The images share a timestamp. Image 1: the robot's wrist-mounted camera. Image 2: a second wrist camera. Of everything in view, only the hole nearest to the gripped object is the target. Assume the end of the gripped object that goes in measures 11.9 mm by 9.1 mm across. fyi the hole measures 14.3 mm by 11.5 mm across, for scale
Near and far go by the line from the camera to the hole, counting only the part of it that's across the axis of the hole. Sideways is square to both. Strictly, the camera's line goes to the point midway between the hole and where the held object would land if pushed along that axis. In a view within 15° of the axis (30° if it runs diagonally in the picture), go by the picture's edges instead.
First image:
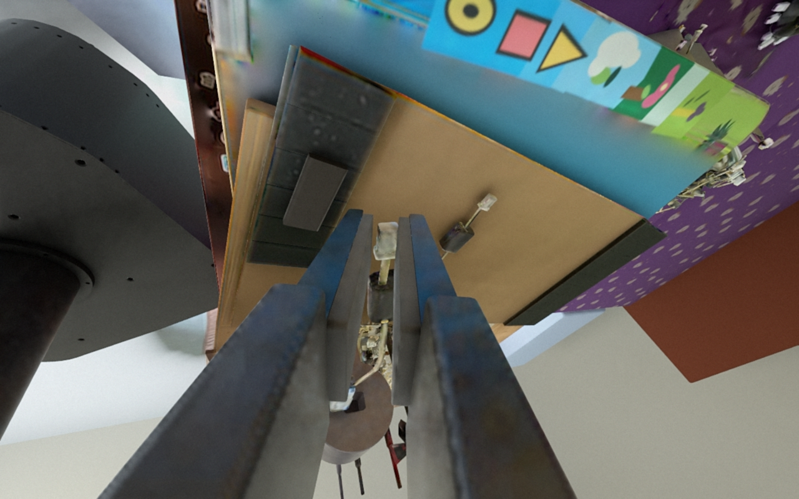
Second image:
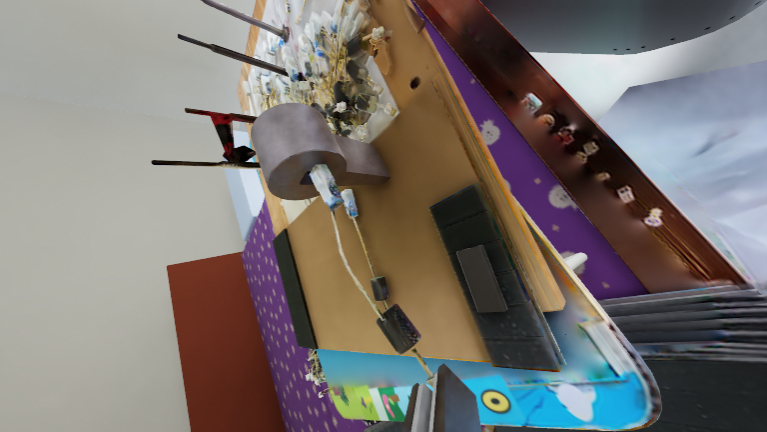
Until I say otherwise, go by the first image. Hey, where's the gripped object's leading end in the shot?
[338, 403]
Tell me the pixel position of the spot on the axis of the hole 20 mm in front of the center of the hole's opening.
[361, 391]
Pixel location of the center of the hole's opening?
[354, 402]
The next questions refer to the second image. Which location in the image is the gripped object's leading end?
[317, 169]
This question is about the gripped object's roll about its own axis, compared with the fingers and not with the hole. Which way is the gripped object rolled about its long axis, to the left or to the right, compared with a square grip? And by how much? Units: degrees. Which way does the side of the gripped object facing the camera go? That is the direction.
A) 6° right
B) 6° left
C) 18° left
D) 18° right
C
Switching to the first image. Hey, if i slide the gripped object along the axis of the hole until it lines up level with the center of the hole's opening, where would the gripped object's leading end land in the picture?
[338, 403]
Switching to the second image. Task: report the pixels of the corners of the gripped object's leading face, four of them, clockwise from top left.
[314, 163], [326, 163], [319, 175], [307, 175]
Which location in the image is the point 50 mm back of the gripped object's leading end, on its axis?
[353, 233]
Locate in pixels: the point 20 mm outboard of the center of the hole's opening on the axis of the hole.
[320, 202]
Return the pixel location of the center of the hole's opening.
[310, 178]
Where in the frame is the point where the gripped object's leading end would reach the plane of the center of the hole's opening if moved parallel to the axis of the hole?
[316, 168]
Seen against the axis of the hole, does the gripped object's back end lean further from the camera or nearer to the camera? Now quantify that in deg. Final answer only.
Further, 2°
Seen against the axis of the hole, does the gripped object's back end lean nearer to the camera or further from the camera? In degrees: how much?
Further, 2°
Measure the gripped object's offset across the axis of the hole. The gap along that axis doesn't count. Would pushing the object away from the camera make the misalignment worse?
No
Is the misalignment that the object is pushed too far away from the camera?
No
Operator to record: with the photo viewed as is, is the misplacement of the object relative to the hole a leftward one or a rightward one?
Rightward
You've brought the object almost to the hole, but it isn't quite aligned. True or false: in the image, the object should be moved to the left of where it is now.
True
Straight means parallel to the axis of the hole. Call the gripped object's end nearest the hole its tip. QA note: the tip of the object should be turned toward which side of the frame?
Right
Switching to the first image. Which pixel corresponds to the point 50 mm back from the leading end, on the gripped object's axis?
[351, 364]
